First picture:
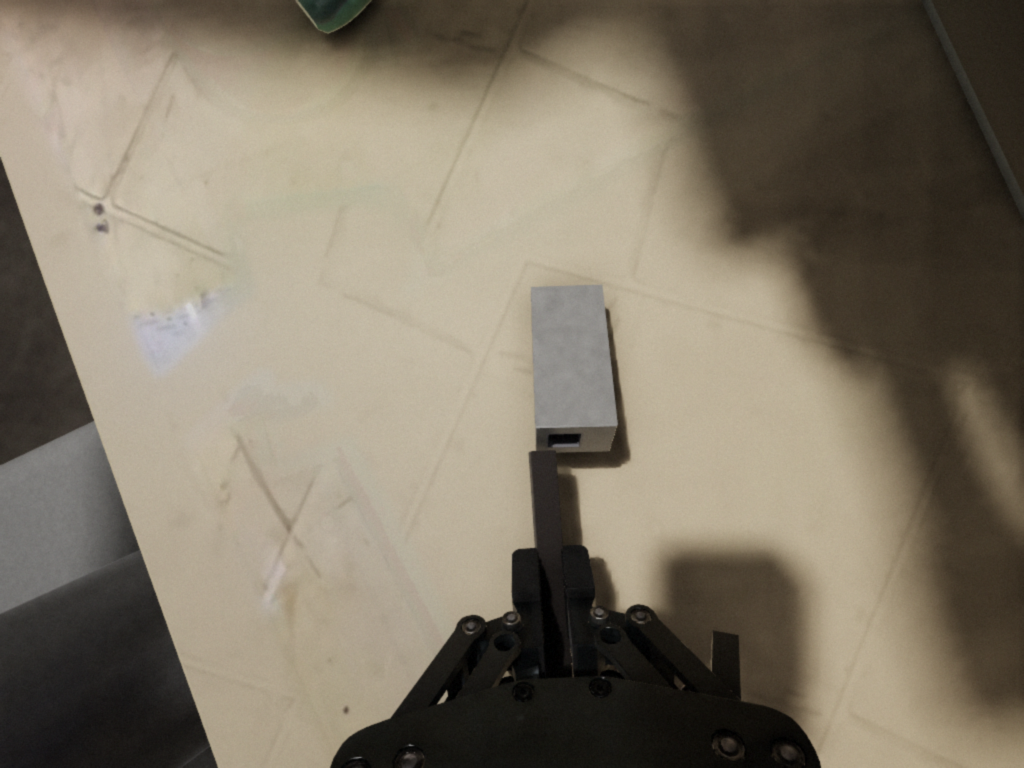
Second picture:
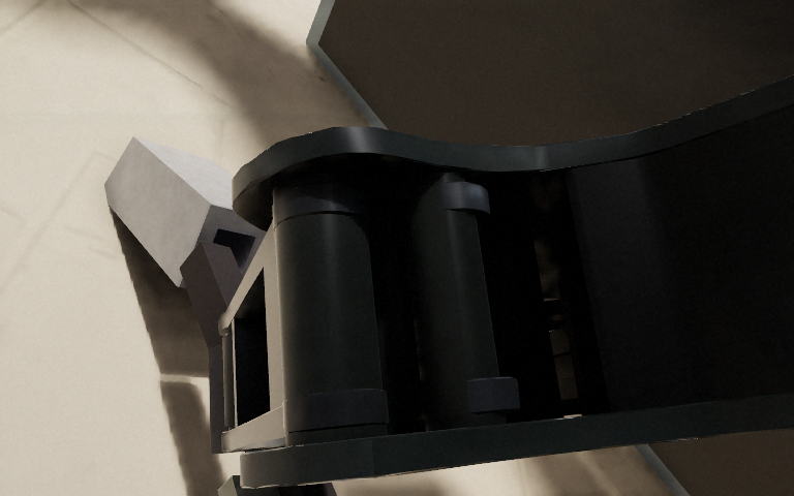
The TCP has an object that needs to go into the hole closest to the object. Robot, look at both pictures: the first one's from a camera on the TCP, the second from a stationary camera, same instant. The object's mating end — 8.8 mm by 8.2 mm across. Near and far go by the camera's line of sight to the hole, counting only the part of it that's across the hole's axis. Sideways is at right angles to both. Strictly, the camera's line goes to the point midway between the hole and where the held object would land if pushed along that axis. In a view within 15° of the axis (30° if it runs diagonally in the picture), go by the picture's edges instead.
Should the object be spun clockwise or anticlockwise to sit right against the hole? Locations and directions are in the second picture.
anticlockwise

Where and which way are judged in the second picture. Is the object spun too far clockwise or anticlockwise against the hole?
clockwise

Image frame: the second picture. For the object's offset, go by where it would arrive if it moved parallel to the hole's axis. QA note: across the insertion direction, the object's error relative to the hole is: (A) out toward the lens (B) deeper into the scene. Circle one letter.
A

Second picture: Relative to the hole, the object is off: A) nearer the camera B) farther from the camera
A

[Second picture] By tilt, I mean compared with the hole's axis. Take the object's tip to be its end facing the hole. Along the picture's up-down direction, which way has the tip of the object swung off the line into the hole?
Upward
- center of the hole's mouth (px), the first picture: [564, 440]
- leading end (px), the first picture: [541, 450]
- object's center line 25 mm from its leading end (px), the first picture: [546, 533]
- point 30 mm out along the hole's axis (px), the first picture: [569, 538]
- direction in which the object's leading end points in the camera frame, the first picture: [-0.05, -0.99, 0.13]
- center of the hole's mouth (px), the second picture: [229, 253]
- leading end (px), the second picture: [204, 257]
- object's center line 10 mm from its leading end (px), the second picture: [217, 291]
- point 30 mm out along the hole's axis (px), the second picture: [294, 315]
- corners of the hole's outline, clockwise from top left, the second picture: [218, 228], [256, 236], [239, 277], [201, 271]
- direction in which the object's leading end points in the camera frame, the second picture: [-0.43, -0.70, 0.57]
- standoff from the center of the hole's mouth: 0.0027 m
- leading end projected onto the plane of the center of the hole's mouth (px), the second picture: [199, 252]
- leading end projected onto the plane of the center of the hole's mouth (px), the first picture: [541, 442]
